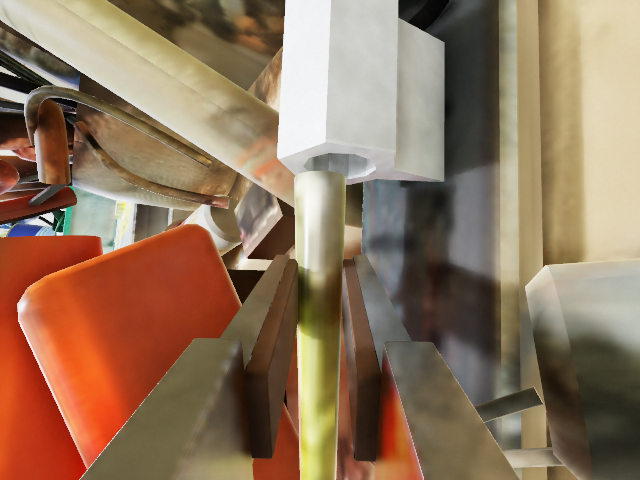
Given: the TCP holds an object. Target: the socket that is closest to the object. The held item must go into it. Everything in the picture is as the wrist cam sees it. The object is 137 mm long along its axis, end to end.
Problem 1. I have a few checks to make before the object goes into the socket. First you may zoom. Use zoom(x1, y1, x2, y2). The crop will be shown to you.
zoom(180, 60, 510, 390)
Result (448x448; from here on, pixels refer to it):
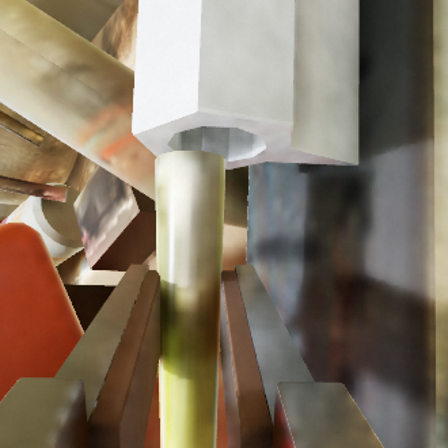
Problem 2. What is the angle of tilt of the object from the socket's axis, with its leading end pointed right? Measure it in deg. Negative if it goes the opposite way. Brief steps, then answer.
Leading end at [190, 160]
50 mm back along its center line: [188, 408]
If it were straight, that would be at [179, 413]
The difference has a component of 7.9 px right
At about 5.1 px/mm, that's 7.9 / 5.1 = 1.5 mm
Its tail end leans asin(1.5 / 50) = 2° that way, so its leading end points left
So: -2
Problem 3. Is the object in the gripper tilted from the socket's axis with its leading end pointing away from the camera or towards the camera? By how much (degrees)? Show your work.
If it were straight, the object would be seen about 73° from end-on
It's seen about 77° from end-on
Its tail end leans 77 - 73 = 4° away from the camera, so its leading end points towards the camera
So: Towards, 4 deg
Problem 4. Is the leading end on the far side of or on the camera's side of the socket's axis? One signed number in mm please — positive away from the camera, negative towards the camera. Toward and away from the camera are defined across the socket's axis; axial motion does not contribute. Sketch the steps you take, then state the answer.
Leading end at [190, 160], socket at [216, 146]
Gap along the axis ≈ 2.2 mm
Pushed straight in, it lands at [190, 149]
Its miss has a component of 4.3 px away from the camera
Scale that way ≈ 1.65 px/mm
Offset = 4.3 / 1.65 = 2.6 mm
So: 2.6
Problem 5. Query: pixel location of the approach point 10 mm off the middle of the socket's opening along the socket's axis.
[215, 196]
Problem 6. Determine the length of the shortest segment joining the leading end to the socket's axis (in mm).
5.8 mm
